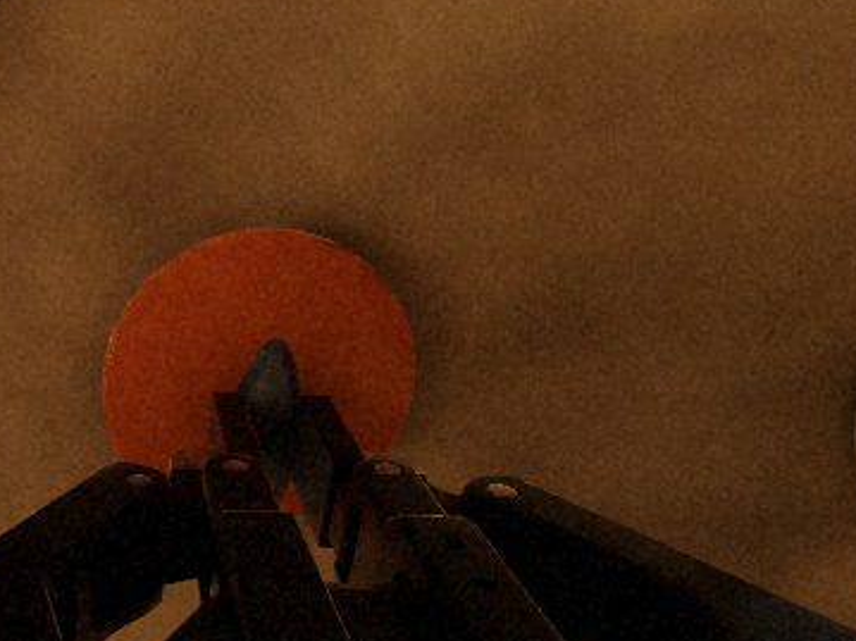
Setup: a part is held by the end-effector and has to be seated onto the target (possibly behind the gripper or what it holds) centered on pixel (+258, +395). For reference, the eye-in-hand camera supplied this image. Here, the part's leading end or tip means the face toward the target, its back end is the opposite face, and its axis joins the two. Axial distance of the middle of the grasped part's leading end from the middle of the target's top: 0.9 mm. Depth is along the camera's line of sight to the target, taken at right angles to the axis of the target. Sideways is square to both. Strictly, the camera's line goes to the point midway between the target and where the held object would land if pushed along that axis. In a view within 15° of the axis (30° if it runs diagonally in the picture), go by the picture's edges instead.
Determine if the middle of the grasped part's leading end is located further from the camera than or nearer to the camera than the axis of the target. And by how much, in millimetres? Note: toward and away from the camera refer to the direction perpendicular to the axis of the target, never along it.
Further, 10 mm

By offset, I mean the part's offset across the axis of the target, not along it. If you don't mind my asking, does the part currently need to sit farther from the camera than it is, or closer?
closer
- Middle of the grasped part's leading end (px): (262,434)
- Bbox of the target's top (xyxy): [101, 232, 416, 528]
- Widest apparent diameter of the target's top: 323 px
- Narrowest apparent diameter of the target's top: 287 px
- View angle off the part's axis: 25°
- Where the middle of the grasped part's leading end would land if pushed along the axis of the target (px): (261,433)
